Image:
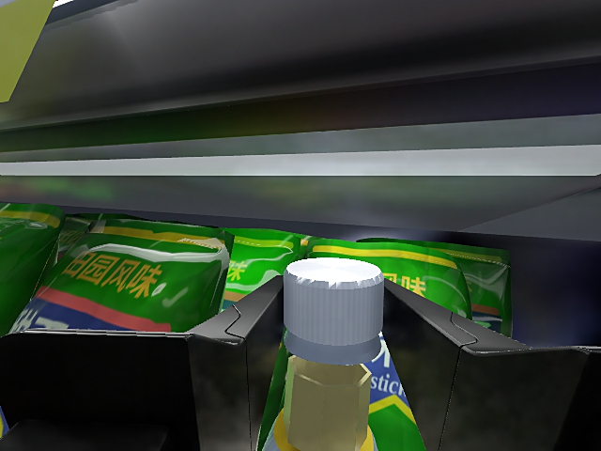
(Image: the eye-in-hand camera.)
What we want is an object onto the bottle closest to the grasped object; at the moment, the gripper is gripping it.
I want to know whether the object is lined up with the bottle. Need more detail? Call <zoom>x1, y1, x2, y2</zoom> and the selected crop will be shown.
<zoom>230, 230, 430, 430</zoom>
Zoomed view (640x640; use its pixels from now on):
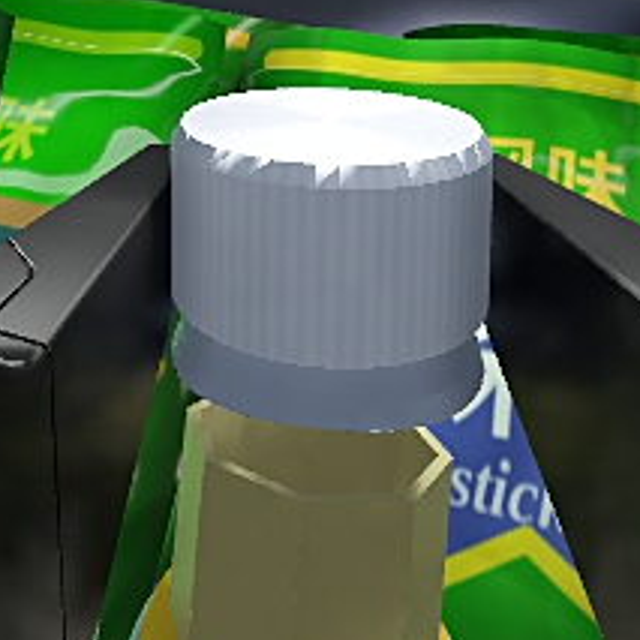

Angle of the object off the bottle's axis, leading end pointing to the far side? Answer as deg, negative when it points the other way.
+9

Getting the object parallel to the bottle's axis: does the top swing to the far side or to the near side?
far side

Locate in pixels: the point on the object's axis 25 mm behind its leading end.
(328, 131)

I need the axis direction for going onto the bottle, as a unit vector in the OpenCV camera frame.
[-0.09, 0.99, -0.06]

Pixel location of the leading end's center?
(325, 336)

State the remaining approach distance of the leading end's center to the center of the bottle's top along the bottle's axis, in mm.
11.0 mm

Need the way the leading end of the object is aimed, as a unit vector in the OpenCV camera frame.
[0.00, 1.00, 0.09]

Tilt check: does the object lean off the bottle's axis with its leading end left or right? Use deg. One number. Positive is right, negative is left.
+4

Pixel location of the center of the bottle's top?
(315, 432)

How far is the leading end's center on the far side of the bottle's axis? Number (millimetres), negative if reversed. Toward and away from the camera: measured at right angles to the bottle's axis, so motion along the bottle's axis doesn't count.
+0.4

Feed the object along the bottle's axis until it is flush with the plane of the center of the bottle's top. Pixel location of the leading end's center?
(317, 431)
